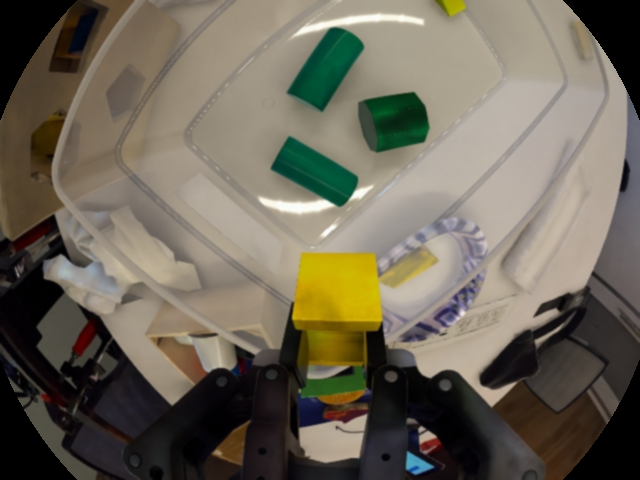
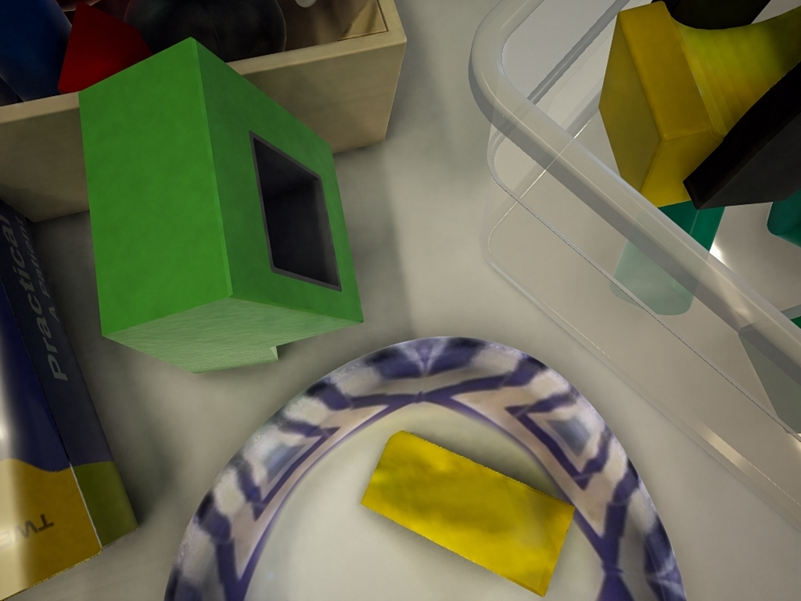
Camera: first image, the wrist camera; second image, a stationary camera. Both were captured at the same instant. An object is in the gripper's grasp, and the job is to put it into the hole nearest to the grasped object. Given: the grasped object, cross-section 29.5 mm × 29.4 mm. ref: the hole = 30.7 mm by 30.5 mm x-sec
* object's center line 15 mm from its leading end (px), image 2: (699, 102)
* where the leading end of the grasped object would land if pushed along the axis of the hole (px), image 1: (334, 354)
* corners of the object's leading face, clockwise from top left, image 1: (311, 317), (361, 318), (362, 366), (307, 365)
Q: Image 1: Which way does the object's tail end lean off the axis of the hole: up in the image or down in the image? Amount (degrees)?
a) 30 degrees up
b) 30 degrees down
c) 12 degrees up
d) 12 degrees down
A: c
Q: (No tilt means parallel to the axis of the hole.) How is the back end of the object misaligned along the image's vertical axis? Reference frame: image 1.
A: Tilted up
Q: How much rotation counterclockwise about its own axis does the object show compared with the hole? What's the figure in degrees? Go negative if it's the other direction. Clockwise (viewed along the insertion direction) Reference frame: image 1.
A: -9
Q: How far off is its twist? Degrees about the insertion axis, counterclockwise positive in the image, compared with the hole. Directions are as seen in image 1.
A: -9
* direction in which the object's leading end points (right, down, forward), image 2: [-0.97, 0.20, 0.13]
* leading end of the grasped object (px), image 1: (335, 341)
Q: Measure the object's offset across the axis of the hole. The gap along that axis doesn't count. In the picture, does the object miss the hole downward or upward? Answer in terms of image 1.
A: It misses upward in the picture.
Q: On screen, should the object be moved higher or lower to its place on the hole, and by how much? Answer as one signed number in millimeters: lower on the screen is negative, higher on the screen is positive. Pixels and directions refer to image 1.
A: -4.4 mm
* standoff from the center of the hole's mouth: 75.4 mm
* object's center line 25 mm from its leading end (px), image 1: (336, 323)
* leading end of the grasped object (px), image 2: (624, 119)
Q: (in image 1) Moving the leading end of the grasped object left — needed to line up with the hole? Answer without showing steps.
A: yes
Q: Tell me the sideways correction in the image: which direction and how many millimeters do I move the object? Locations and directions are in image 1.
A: Left, 0.6 mm
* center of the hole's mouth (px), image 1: (333, 358)
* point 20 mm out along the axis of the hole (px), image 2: (373, 192)
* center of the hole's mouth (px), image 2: (299, 217)
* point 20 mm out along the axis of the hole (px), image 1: (333, 357)
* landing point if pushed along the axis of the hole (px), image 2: (309, 226)
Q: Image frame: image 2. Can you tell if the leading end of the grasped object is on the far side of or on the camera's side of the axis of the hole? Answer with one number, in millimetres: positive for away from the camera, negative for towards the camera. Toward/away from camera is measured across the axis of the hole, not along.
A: 3.5
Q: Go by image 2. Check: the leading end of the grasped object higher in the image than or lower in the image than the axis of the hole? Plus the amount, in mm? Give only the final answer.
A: 2.7 mm lower
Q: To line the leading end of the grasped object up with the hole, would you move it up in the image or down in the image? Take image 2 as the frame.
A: up
